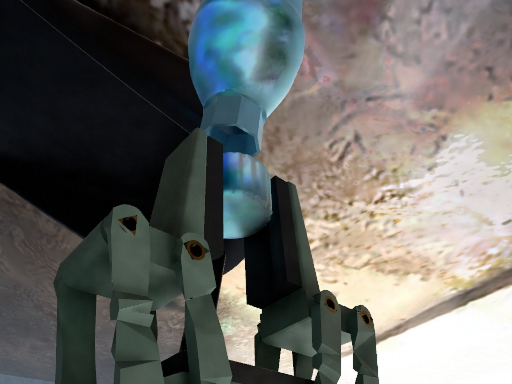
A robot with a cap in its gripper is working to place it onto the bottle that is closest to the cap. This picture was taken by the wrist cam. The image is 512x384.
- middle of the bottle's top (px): (229, 144)
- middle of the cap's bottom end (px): (231, 179)
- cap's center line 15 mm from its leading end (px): (231, 207)
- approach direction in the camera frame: [0.10, -0.82, 0.57]
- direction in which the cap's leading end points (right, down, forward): [-0.04, -0.76, 0.64]
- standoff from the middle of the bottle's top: 13.0 mm
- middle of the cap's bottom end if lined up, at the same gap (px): (225, 169)
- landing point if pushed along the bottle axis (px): (235, 154)
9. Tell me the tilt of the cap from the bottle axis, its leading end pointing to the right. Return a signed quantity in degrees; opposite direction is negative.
-7
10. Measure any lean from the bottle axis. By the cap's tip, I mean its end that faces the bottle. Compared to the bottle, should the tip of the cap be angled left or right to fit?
Right.
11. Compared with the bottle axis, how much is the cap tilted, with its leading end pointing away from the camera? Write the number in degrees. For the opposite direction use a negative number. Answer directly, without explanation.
7
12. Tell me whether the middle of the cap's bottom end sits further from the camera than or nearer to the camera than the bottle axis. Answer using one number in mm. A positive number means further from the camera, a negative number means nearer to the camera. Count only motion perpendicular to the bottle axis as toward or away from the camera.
5.9
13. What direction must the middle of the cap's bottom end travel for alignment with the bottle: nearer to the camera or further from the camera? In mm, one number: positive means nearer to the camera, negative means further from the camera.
5.9
